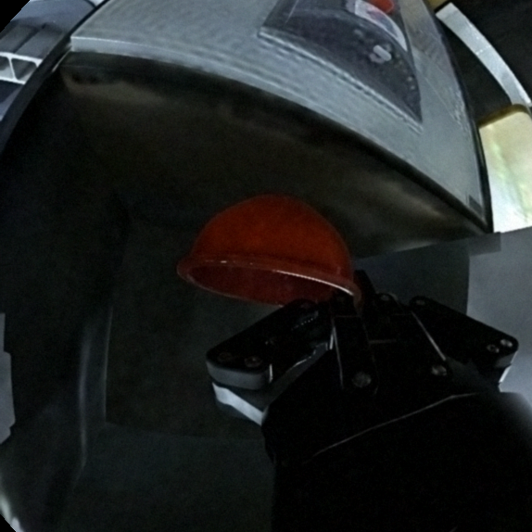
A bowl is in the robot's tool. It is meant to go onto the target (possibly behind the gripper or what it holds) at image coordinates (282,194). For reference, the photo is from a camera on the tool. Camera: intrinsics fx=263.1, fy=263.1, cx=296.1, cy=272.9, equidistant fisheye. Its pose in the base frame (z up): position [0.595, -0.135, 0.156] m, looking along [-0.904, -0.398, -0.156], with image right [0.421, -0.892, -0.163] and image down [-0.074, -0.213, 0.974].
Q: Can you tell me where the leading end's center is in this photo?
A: [280, 213]

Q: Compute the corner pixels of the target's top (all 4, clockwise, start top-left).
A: [55, 64], [488, 234], [368, 257], [111, 186]

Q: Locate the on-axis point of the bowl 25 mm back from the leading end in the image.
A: [274, 248]

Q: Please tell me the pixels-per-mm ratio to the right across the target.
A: 1.5

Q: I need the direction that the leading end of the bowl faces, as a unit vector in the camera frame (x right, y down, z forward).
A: [0.13, -0.96, 0.26]

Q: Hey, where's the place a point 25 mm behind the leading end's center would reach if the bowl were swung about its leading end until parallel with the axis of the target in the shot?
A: [273, 249]

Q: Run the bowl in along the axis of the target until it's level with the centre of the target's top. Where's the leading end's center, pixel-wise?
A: [284, 193]

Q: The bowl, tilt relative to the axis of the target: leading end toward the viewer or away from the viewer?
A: away

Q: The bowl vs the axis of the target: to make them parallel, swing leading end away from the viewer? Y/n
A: no

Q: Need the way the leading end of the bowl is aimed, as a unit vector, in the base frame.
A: [-0.11, -0.01, -0.99]

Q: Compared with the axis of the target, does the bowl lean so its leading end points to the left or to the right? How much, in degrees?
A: 1° left

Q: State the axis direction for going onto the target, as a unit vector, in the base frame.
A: [0.00, 0.00, -1.00]

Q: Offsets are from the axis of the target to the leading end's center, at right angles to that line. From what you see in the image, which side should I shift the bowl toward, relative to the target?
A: The left

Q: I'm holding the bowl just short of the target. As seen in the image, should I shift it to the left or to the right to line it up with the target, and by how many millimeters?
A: To the left, 1.3 mm

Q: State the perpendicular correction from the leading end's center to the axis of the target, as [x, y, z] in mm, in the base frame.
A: [-2.3, 0.6, 0.0]
